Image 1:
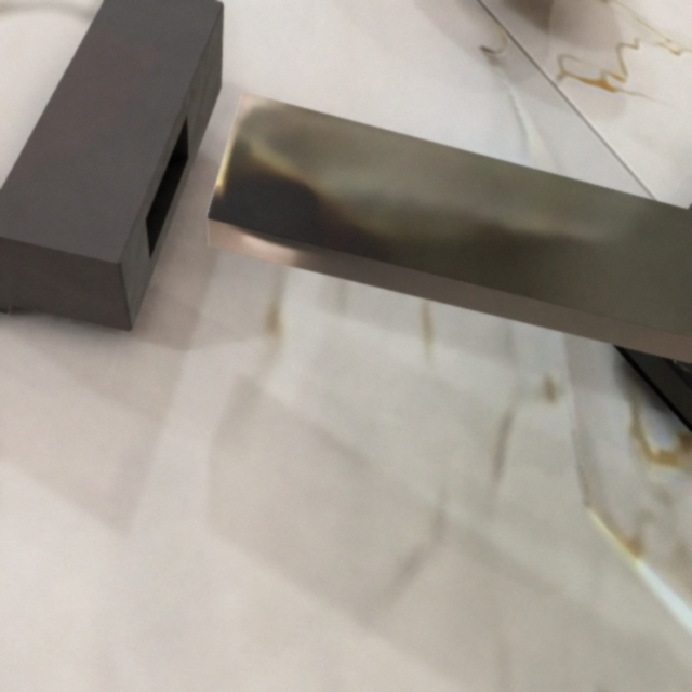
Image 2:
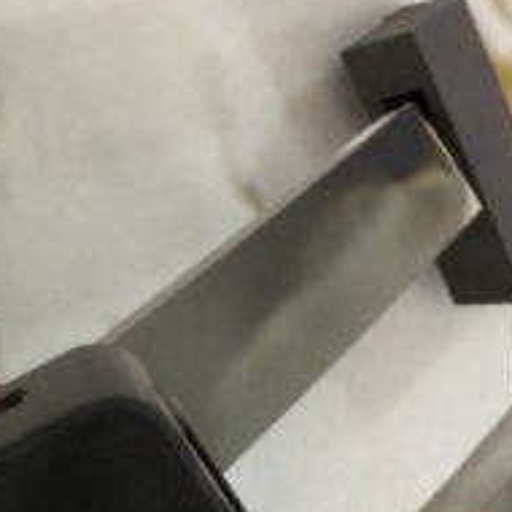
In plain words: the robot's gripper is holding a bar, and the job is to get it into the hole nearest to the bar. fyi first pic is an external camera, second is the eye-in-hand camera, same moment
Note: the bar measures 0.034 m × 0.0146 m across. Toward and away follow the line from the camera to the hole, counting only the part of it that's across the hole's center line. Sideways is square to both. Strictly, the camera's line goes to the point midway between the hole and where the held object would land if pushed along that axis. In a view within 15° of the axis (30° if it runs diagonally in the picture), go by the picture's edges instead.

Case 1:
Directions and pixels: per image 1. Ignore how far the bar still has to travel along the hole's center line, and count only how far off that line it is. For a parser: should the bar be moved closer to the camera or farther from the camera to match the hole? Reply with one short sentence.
It should be moved farther from the camera.

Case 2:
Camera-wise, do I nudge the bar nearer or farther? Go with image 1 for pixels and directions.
farther

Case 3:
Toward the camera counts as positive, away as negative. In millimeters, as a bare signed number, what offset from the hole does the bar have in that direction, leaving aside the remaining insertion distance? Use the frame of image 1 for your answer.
10

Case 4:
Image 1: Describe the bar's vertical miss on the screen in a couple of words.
Too far up

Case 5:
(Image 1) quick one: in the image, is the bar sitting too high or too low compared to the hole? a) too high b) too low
a

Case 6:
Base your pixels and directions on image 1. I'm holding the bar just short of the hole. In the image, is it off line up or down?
up
